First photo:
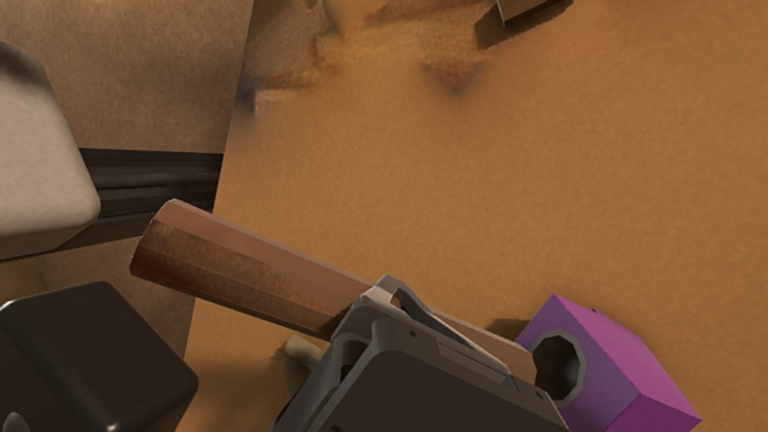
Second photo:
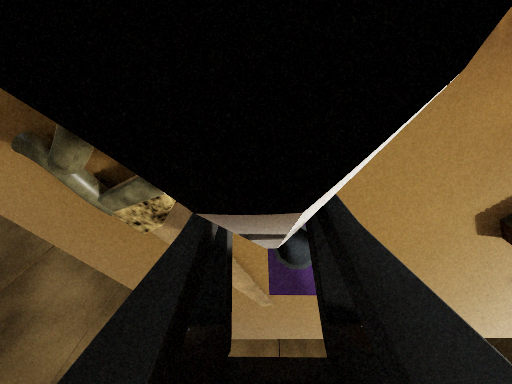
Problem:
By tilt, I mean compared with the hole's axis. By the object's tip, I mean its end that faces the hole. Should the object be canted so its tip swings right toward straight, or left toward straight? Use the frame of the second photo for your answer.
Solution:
Right
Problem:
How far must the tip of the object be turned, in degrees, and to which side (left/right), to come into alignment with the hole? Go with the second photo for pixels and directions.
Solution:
4 degrees, right
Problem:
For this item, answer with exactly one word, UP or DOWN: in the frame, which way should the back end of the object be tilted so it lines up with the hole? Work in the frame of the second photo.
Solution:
UP
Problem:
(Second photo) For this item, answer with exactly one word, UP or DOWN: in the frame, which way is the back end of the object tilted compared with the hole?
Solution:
DOWN
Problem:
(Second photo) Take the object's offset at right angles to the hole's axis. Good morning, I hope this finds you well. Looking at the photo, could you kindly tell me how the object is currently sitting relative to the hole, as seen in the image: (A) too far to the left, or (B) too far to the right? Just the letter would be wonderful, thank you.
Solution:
A
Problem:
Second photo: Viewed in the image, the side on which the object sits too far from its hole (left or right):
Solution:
Left
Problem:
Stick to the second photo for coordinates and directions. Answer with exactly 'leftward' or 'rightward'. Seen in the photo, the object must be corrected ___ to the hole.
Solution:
rightward
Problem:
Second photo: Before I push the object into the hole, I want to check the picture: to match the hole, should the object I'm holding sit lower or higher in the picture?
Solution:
lower
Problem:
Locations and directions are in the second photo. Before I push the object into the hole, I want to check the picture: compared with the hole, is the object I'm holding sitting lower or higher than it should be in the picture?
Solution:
higher
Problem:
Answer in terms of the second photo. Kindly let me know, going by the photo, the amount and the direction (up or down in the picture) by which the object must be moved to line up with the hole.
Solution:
Down, 13.9 mm
